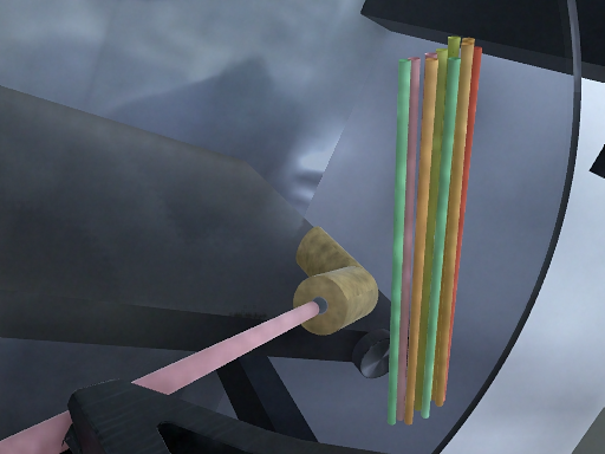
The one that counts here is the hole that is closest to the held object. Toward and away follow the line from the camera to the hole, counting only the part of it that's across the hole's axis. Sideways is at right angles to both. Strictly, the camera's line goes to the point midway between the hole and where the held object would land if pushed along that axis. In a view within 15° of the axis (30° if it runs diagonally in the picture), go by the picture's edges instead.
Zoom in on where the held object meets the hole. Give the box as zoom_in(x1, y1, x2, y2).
zoom_in(240, 240, 360, 360)
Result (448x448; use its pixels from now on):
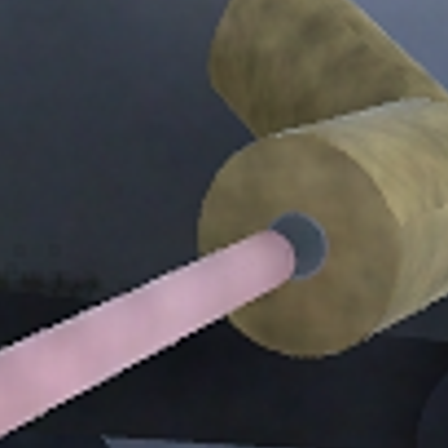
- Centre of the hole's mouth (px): (295, 245)
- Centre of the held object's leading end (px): (269, 258)
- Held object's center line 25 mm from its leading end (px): (183, 301)
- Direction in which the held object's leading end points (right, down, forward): [0.35, -0.02, 0.94]
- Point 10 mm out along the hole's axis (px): (256, 261)
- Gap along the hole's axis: 0.6 mm
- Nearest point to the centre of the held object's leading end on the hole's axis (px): (293, 246)
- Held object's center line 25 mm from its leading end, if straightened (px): (161, 302)
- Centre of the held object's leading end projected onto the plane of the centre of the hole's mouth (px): (272, 257)
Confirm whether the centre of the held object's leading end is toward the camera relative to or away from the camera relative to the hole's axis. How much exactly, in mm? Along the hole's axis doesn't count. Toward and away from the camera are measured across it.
3.2 mm away
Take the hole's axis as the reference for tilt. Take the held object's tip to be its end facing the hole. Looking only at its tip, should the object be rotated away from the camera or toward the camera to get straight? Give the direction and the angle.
Toward the camera, 5°
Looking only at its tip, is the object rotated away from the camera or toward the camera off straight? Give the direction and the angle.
Away from the camera, 5°
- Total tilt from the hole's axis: 6°
